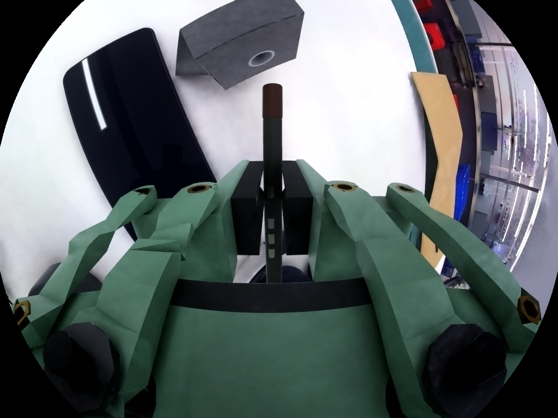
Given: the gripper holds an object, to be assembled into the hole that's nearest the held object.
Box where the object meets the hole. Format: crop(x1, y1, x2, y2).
crop(230, 50, 350, 170)
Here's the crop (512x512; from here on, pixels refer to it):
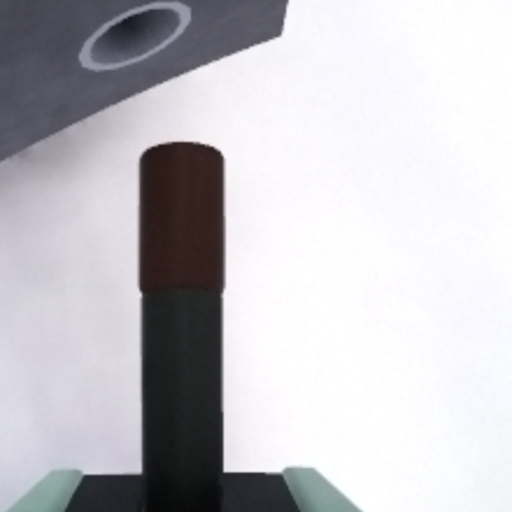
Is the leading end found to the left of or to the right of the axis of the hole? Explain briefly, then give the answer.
Leading end at (181, 151), hole at (135, 36)
Gap along the axis ≈ 19.0 mm
Pushed straight in, it lands at (120, 42)
Its miss has a component of 16.1 px to the left
Scale that way ≈ 7.47 px/mm
Offset = 16.1 / 7.47 = 2.2 mm
Answer: left
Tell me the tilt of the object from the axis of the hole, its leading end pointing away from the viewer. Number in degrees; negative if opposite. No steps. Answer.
+5
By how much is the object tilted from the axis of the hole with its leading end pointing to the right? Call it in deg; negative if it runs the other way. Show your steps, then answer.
Leading end at (181, 151)
30 mm back along its center line: (182, 371)
If it were straight, that would be at (284, 349)
The difference has a component of 100.0 px to the left
At about 7.8 px/mm, that's 100.0 / 7.8 = 12.8 mm
Its rear end leans asin(12.8 / 30) = 25° that way, so its leading end points to the right
Answer: +25
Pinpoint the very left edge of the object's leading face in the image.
(139, 155)
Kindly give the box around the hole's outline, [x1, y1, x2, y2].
[89, 8, 180, 64]
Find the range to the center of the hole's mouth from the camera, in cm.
12.3 cm
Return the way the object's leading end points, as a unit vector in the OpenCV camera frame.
[0.00, -0.96, -0.28]
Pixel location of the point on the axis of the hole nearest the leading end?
(197, 145)
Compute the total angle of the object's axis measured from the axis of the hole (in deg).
26°
